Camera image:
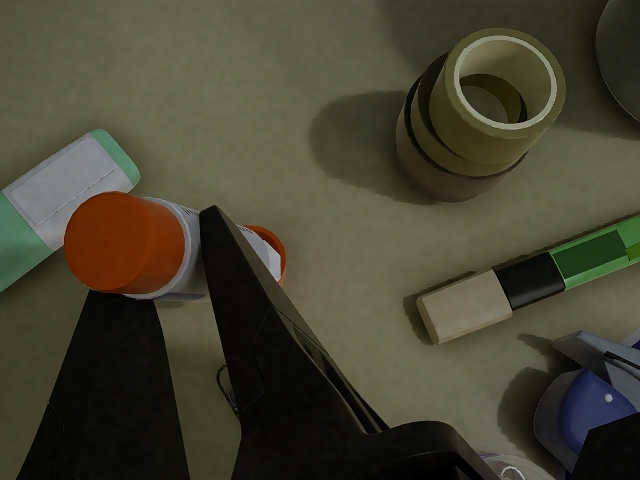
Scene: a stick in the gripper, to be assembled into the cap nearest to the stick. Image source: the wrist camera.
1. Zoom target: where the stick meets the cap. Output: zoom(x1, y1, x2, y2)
zoom(150, 190, 350, 390)
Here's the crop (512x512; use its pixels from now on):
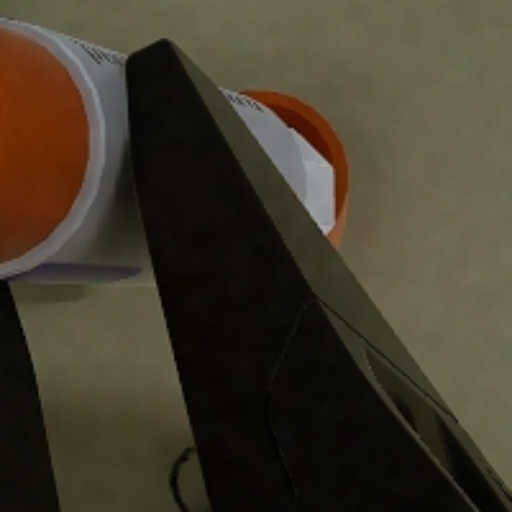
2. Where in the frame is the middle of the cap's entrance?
[257, 177]
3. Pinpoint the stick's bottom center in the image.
[267, 199]
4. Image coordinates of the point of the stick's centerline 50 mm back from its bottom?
[68, 163]
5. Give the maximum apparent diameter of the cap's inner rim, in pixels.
158 px
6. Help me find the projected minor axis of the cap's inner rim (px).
150 px
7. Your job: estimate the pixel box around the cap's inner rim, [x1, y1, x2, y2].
[179, 103, 334, 253]
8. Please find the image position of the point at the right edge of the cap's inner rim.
[336, 178]
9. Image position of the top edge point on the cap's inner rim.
[259, 101]
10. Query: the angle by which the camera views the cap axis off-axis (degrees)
15 degrees
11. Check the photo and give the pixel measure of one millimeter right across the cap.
8.6
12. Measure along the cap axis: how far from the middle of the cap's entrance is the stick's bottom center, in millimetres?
Unclear from nearly end-on: probably 1 to 23 mm. A side view would help.
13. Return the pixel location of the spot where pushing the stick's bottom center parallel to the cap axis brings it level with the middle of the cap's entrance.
[268, 211]
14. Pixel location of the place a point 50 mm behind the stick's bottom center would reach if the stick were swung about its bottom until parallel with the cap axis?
[254, 57]
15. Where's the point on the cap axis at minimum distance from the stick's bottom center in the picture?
[255, 164]
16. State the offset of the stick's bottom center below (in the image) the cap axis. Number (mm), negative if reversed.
4.1
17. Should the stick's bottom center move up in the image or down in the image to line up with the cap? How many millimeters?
Up, 4.1 mm
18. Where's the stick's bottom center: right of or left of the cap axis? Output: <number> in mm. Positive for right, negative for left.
1.5
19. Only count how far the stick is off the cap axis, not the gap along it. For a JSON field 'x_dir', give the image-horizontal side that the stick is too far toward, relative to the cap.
right
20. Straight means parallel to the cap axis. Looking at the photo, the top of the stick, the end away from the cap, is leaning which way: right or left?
left
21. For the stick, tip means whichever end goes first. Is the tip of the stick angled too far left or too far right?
Too far right
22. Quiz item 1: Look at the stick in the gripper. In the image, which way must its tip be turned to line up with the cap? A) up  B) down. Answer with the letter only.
B
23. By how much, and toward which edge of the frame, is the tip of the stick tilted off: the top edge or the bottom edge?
10° toward the top edge
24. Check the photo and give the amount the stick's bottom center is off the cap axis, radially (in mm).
4.4 mm
